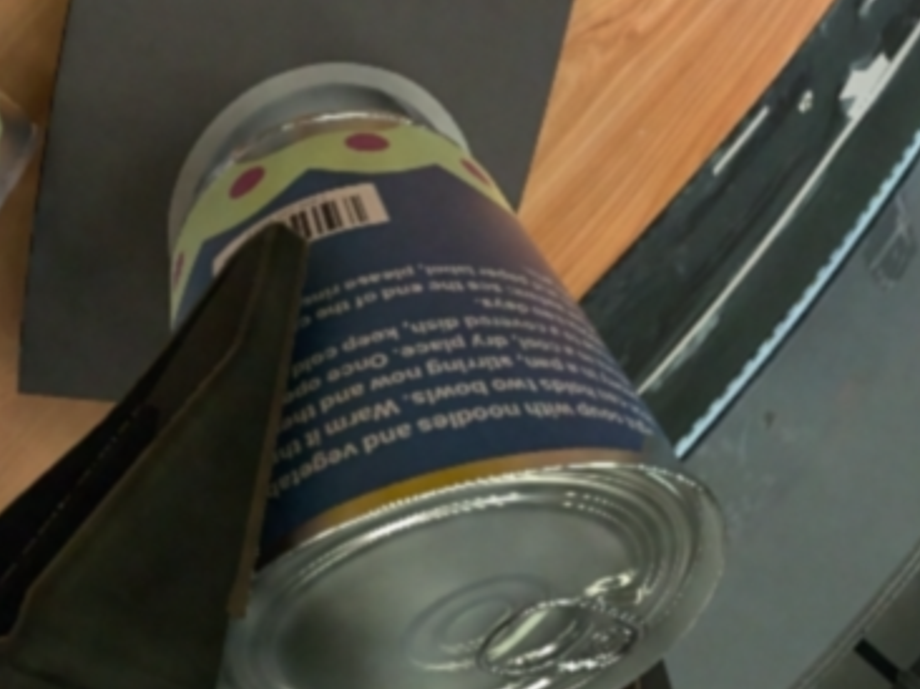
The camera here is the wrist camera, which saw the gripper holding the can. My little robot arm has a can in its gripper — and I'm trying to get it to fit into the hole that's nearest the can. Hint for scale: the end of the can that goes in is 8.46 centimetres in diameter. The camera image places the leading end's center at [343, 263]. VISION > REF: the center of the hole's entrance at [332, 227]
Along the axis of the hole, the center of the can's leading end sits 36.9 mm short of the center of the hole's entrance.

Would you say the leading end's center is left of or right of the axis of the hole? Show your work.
Leading end at [343, 263], hole at [332, 227]
Gap along the axis ≈ 36.9 mm
Pushed straight in, it lands at [300, 219]
Its miss has a component of 32.0 px left
Scale that way ≈ 3.27 px/mm
Offset = 32.0 / 3.27 = 9.8 mm
=> Left

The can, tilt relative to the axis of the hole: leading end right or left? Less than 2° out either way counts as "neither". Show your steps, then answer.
Leading end at [343, 263]
50 mm back along its center line: [386, 396]
If it were straight, that would be at [427, 352]
The difference has a component of 36.1 px left
At about 4.67 px/mm, that's 36.1 / 4.67 = 7.7 mm
Its back end leans asin(7.7 / 50) = 9° that way, so its leading end points right
=> Right

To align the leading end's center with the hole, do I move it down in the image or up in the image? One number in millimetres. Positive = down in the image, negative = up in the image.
+3.7

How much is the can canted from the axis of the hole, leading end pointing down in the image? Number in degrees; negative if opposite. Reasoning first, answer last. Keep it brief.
Leading end at [343, 263]
50 mm back along its center line: [386, 396]
If it were straight, that would be at [427, 352]
The difference has a component of 42.0 px down in the image
At about 4.35 px/mm, that's 42.0 / 4.35 = 9.7 mm
Its back end leans asin(9.7 / 50) = 11° that way, so its leading end points up in the image
=> -11
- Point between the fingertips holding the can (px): [414, 397]
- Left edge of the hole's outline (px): [188, 243]
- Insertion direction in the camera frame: [-0.31, -0.30, 0.90]
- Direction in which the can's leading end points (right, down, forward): [-0.16, -0.49, 0.86]
